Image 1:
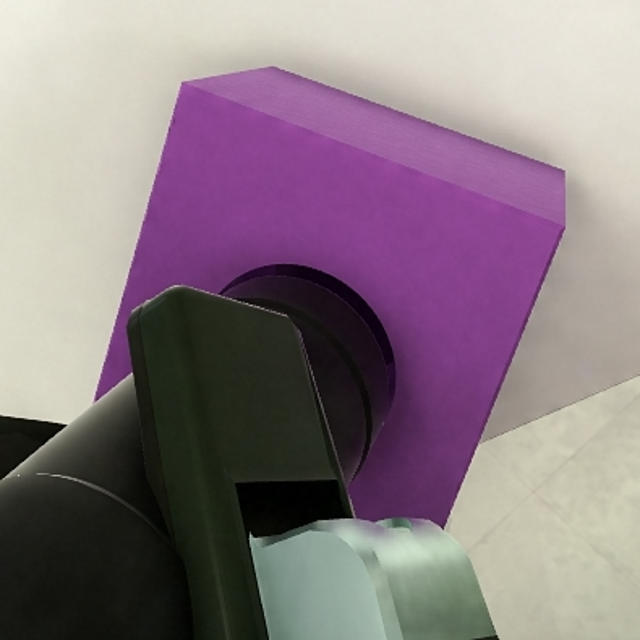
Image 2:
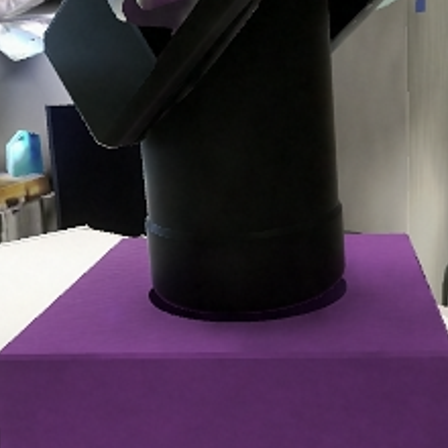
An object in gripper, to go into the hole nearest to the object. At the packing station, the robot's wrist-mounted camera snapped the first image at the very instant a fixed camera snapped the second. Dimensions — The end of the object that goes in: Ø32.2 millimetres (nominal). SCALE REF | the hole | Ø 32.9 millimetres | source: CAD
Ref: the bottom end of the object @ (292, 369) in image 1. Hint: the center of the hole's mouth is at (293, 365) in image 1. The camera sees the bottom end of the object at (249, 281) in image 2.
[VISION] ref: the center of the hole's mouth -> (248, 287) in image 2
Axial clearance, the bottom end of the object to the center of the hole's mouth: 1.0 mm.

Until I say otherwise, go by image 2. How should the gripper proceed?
Tilt the object's back end 2.0° right and 2.5° to the far side, pivoting on its leading end. Then slide it straight in.
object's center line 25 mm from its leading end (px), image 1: (225, 453)
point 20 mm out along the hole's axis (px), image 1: (248, 424)
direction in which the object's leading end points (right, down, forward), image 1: [0.37, -0.15, 0.92]
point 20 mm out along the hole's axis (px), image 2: (243, 168)
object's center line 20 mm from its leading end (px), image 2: (240, 163)
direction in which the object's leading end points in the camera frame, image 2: [0.07, 0.98, 0.18]
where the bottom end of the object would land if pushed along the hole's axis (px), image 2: (250, 287)
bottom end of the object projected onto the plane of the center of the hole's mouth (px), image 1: (294, 366)

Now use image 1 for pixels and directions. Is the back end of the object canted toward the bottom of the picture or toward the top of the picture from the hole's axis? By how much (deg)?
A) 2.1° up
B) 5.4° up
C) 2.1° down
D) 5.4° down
C

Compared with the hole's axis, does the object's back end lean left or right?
left

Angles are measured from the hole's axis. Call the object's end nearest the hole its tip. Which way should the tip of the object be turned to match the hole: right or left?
Left
